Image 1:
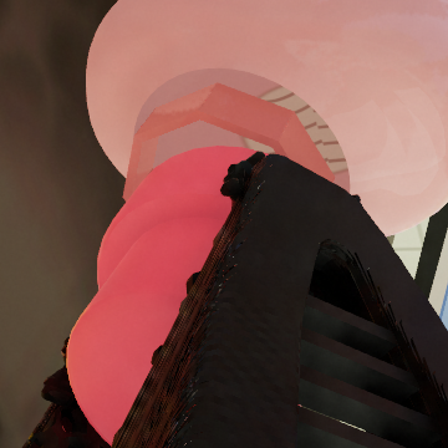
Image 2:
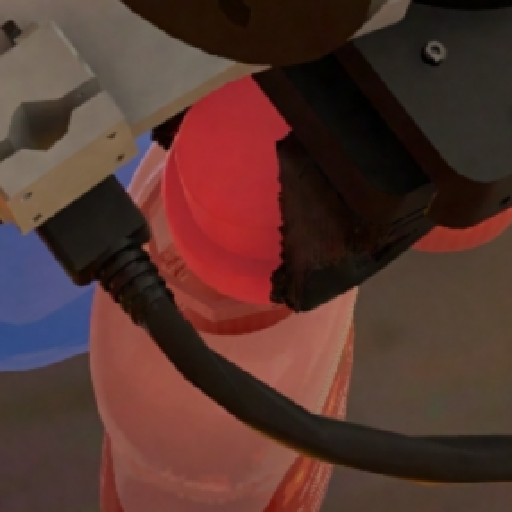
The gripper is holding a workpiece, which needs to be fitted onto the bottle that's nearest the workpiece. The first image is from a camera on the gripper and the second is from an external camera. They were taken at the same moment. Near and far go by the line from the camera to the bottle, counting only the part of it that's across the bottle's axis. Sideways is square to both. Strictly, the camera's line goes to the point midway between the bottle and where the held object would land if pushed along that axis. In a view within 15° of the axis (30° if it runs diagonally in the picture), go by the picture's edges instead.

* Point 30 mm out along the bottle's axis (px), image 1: (128, 359)
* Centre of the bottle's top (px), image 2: (228, 224)
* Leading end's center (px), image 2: (272, 202)
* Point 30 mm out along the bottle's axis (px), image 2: (228, 170)
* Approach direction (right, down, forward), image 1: [0.31, -0.42, 0.85]
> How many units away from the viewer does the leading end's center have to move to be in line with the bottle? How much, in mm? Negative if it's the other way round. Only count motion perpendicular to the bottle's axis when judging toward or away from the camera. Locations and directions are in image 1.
-3.8
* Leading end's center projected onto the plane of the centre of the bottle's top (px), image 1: (251, 244)
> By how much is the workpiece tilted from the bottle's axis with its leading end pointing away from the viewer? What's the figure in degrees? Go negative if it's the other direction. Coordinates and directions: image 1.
5
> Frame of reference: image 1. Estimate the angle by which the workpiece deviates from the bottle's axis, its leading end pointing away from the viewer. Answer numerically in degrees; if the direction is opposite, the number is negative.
5
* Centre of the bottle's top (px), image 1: (217, 202)
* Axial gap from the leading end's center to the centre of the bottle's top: 3.7 mm
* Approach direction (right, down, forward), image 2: [0.00, 0.34, 0.94]
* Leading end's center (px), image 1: (243, 261)
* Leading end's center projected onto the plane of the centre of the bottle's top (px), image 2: (272, 209)
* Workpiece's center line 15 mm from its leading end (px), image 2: (265, 172)
